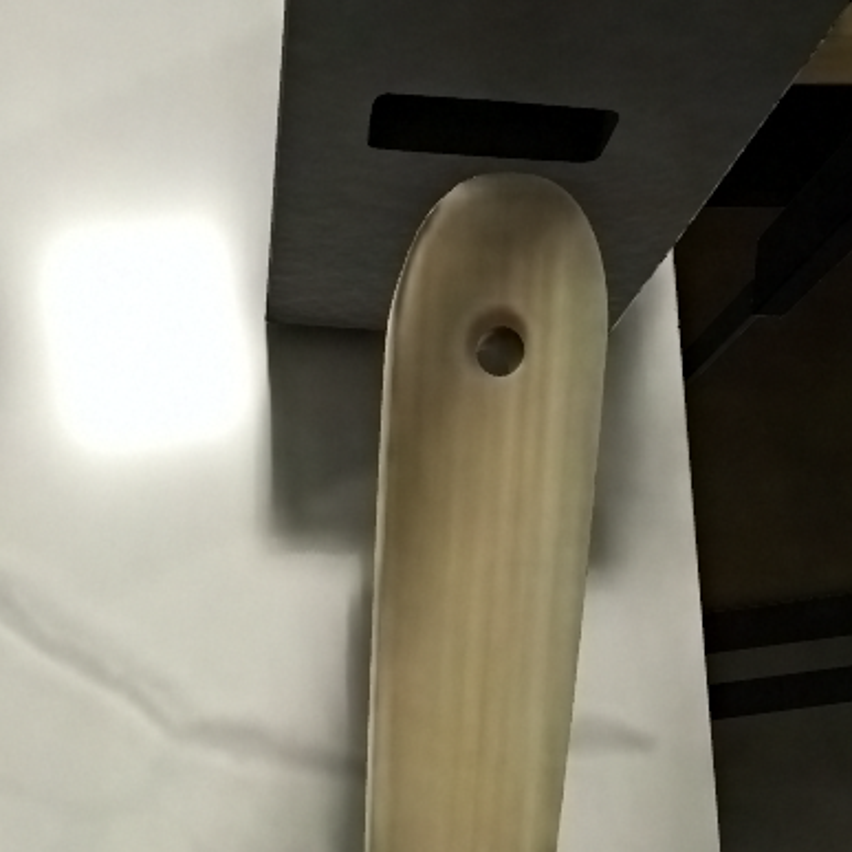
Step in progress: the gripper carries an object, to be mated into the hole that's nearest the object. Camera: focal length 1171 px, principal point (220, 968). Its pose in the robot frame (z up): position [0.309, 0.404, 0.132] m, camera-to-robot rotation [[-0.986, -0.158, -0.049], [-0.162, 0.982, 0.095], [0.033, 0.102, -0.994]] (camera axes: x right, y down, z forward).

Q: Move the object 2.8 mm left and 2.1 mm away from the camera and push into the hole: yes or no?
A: No. Tilt the object's rear end 3.9° toward the camera, pivoting on its leading end. Then make that move, and push it straight in.

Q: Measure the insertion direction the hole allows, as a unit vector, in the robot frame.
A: [0.09, -1.00, 0.00]

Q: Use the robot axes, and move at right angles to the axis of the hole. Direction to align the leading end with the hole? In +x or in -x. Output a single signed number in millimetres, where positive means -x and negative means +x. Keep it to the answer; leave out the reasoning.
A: -2.3

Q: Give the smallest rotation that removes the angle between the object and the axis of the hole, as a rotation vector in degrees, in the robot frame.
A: [4, 0, -1]

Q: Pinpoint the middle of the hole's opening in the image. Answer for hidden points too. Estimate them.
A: (489, 129)

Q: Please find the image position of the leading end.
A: (507, 183)

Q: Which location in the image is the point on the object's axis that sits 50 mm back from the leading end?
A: (472, 594)

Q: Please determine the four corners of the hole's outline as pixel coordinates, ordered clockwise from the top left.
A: (374, 92), (625, 109), (596, 164), (364, 148)

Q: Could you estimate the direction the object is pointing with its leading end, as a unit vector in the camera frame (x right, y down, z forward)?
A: [0.05, -0.98, -0.17]

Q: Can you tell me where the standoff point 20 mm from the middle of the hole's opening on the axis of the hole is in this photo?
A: (475, 294)

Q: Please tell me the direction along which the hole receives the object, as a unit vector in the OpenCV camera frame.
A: [0.07, -0.99, -0.10]

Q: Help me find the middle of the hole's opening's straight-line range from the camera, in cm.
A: 18.7 cm

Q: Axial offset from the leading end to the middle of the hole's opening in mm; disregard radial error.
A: 7.7 mm

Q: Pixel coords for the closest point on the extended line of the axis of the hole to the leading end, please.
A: (484, 193)

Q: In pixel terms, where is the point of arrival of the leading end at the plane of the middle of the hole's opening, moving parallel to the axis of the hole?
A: (513, 118)
